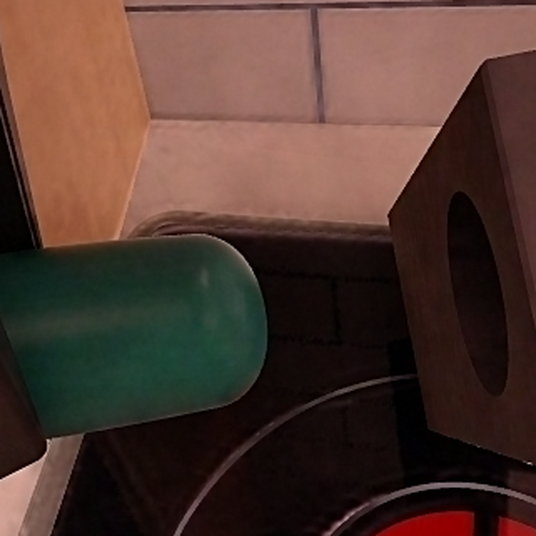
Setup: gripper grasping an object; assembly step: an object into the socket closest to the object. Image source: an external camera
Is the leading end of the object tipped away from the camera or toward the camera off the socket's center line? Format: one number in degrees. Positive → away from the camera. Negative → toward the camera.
-3
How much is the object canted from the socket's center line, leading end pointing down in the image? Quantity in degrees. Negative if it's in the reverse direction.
0
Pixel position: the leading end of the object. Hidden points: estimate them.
[265, 311]
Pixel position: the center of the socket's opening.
[474, 293]
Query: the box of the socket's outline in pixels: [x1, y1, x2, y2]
[447, 191, 508, 397]
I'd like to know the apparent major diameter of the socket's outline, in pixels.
210 px
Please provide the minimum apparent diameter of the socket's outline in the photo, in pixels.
48 px
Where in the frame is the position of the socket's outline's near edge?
[501, 290]
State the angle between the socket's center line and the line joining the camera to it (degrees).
78 degrees
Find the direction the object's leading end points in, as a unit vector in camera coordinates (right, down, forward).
[0.97, -0.16, -0.20]
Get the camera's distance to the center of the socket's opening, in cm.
11.6 cm
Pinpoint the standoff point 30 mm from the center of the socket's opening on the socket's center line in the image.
[235, 330]
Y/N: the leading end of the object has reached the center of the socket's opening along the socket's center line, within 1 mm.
no
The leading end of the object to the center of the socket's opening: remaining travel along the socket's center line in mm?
26 mm
